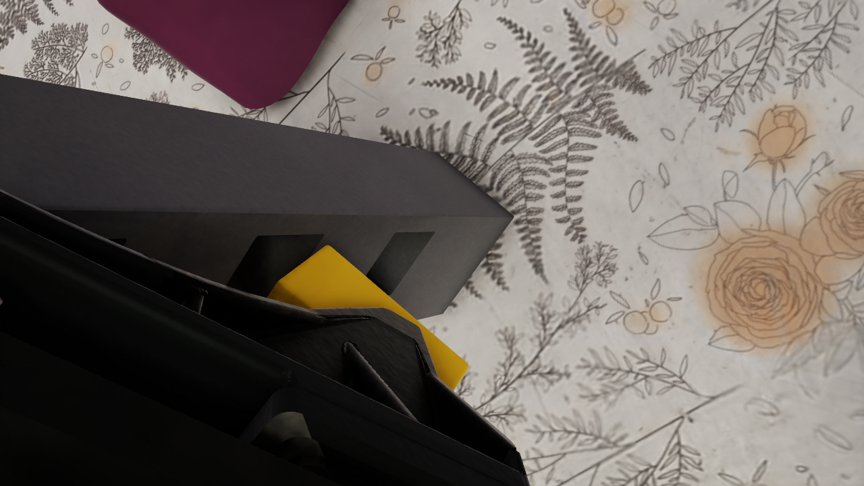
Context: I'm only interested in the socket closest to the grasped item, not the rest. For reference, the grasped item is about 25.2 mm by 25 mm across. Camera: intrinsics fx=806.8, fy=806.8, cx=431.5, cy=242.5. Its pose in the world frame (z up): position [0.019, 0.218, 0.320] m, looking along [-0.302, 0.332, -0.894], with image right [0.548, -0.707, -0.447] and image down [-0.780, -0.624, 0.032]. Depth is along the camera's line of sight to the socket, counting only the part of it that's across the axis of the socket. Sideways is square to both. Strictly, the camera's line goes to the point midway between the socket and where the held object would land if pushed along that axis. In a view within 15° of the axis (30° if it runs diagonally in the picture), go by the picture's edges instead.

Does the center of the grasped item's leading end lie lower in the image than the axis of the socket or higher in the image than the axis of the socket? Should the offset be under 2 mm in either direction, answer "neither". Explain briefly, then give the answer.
Leading end at [282, 292], socket at [265, 278]
Gap along the axis ≈ 6.2 mm
Pushed straight in, it lands at [267, 277]
Its miss has a component of 1.8 px up in the image
Scale that way ≈ 3.88 px/mm
Offset = 1.8 / 3.88 = 0.5 mm
Final answer: neither
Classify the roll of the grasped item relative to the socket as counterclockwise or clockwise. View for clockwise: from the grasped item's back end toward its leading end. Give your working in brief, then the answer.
Across its leading end, its midline runs from [261, 322] to [304, 260]
Matched to the socket, that would run from [256, 326] to [309, 257]
So it's rolled about 13° counterclockwise
Final answer: Counterclockwise
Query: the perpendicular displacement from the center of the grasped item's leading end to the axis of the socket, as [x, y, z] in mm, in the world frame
[-0.3, 0.0, 0.5]
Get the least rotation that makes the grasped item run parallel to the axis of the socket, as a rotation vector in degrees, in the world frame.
[-16, 0, 4]
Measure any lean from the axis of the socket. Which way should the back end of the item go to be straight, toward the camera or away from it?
Toward the camera, by 16°.
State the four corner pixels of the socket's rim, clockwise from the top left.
[257, 235], [325, 234], [272, 314], [200, 326]
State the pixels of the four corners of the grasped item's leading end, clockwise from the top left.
[277, 280], [328, 242], [286, 302], [234, 344]
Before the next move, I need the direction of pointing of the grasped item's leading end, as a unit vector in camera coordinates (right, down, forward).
[-0.76, -0.65, 0.06]
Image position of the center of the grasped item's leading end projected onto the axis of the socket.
[280, 293]
